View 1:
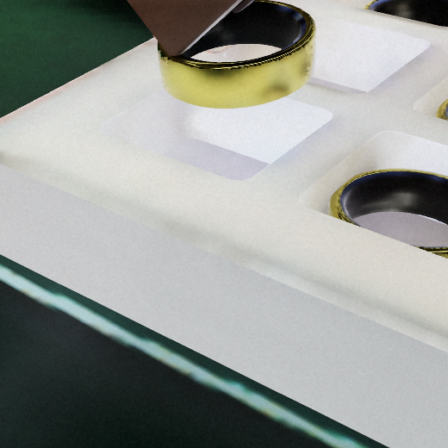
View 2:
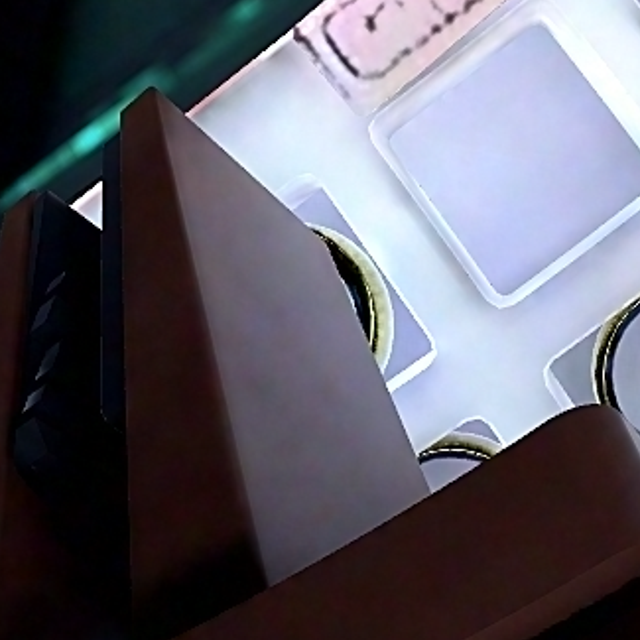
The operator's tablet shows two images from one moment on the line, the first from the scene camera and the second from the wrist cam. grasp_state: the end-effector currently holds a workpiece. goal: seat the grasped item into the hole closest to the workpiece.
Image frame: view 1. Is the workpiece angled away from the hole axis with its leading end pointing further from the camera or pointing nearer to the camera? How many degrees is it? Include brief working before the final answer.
Leading end at (236, 73)
10 mm back along its center line: (234, 12)
If it were straight, that would be at (242, 10)
The difference has a component of 1.3 px nearer to the camera
At about 2.47 px/mm, that's 1.3 / 2.47 = 0.5 mm
Its tail end leans asin(0.5 / 10) = 3° that way, so its leading end points further from the camera
Answer: Further, 3 degrees

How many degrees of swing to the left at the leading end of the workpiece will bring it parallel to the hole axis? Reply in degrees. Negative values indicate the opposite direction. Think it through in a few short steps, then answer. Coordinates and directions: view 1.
Leading end at (236, 73)
10 mm back along its center line: (234, 12)
If it were straight, that would be at (242, 10)
The difference has a component of 8.0 px to the left
At about 6.87 px/mm, that's 8.0 / 6.87 = 1.2 mm
Its tail end leans asin(1.2 / 10) = 7° that way, so its leading end points to the right
Answer: 7

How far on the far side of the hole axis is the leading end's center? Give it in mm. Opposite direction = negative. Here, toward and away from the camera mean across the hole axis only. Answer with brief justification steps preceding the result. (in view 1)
View 1: leading end at (236, 73), hole at (215, 121)
View 2: leading end at (295, 325), hole at (284, 325)
Let g be the gap along the axis, d the offset away from view 1's camera, and s the offset to the right in view 1
s ≈ 2.6 mm
In view 1 it looks 7.4 mm out along the axis: 0.89 g + 0.45 d = 7.4
In view 2 it looks 0.3 mm across the axis (down is positive): -0.77 d + 0.64 s = 0.3
Solving: g = 7.4 mm, d = 1.8 mm
Answer: 1.8
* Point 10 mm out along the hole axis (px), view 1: (220, 61)
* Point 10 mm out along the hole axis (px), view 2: (263, 331)
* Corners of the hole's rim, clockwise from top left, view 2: (138, 297), (309, 168), (440, 353), (258, 477)
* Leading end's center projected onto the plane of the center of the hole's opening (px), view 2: (309, 321)
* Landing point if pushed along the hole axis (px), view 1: (232, 116)
